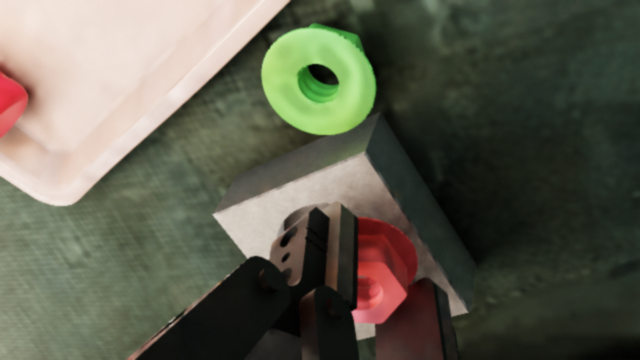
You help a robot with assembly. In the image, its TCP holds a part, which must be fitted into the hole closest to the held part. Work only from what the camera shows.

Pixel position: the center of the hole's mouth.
(336, 254)

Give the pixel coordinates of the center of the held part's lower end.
(360, 261)

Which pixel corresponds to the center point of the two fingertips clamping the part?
(367, 278)

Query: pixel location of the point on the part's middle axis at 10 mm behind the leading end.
(359, 285)

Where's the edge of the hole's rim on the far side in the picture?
(323, 295)

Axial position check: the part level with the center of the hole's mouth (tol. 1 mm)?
No

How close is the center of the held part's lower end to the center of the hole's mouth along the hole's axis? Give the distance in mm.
9 mm

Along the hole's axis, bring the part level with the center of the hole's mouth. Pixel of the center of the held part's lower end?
(366, 240)

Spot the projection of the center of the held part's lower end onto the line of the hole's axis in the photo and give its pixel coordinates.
(329, 274)

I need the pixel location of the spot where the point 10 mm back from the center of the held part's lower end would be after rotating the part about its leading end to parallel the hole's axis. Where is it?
(352, 284)

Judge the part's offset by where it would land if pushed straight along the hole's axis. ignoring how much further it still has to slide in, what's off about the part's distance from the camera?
it's too close

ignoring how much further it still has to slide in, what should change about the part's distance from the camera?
make it farther

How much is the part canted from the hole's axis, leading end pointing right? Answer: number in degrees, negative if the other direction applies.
-10

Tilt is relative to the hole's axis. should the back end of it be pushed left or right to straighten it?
left

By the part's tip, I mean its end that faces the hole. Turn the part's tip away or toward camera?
toward

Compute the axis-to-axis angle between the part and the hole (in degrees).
10
